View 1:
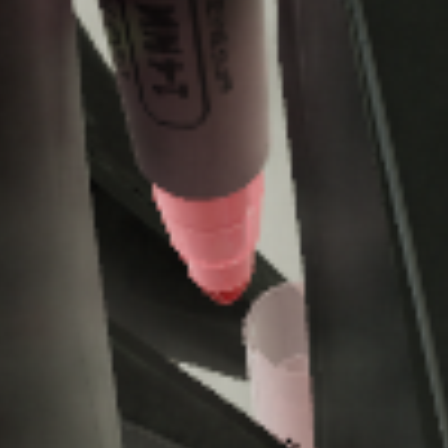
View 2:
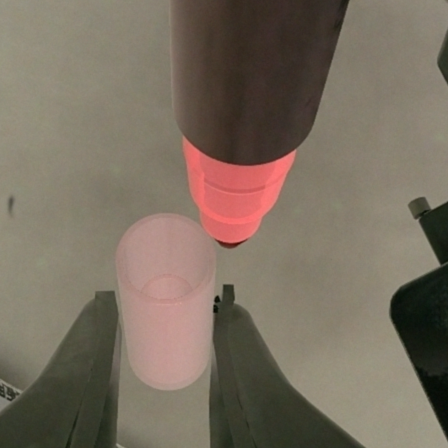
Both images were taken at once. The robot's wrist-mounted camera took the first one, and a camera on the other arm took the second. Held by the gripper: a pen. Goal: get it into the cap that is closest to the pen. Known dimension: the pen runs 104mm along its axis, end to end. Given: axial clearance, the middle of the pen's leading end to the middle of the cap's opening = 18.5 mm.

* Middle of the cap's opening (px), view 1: [299, 328]
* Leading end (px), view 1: [224, 296]
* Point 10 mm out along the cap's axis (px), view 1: [297, 287]
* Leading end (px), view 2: [230, 240]
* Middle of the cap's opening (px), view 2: [165, 258]
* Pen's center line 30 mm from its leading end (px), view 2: [251, 77]
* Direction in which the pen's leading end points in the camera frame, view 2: [-0.03, 0.43, 0.90]
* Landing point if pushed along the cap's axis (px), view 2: [222, 300]
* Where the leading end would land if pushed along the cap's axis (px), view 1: [236, 372]
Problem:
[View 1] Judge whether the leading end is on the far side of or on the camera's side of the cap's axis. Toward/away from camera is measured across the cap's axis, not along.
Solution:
Camera's side
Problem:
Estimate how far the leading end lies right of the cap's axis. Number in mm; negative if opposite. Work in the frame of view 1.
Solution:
-7.6
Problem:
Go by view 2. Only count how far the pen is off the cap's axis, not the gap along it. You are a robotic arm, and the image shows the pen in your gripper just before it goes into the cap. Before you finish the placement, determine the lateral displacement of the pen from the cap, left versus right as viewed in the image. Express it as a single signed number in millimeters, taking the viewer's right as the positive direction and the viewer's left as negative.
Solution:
+7.2 mm
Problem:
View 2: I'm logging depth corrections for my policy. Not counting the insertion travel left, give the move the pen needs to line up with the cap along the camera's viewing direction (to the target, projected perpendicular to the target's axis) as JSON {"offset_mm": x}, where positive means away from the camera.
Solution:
{"offset_mm": 5.3}
